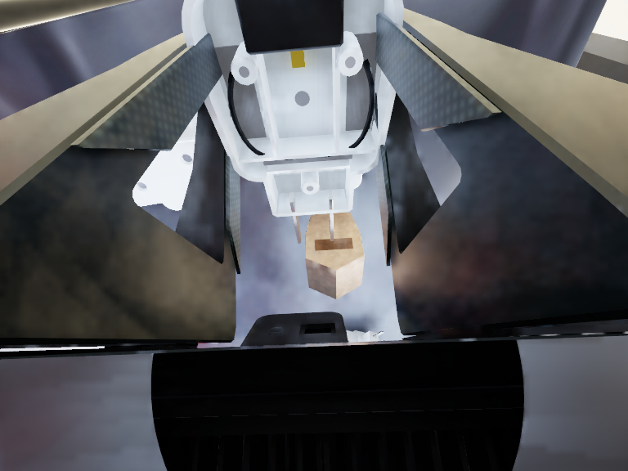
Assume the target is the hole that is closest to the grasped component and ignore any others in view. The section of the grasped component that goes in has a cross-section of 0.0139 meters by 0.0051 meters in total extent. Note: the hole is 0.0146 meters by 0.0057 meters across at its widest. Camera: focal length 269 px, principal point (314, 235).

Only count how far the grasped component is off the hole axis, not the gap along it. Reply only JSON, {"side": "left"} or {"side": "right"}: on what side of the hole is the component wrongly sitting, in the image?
{"side": "left"}

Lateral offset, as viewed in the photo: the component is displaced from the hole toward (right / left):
Left

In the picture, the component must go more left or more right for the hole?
More right

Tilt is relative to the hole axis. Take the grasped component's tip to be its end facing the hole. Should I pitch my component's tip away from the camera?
No.

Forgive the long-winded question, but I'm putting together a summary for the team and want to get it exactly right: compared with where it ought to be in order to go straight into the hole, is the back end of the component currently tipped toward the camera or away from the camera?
Toward

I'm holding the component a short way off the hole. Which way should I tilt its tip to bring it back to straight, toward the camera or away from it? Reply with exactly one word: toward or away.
toward

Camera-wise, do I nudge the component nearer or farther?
nearer

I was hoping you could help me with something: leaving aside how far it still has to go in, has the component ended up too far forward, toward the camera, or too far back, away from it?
back

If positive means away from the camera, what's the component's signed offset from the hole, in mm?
+3 mm
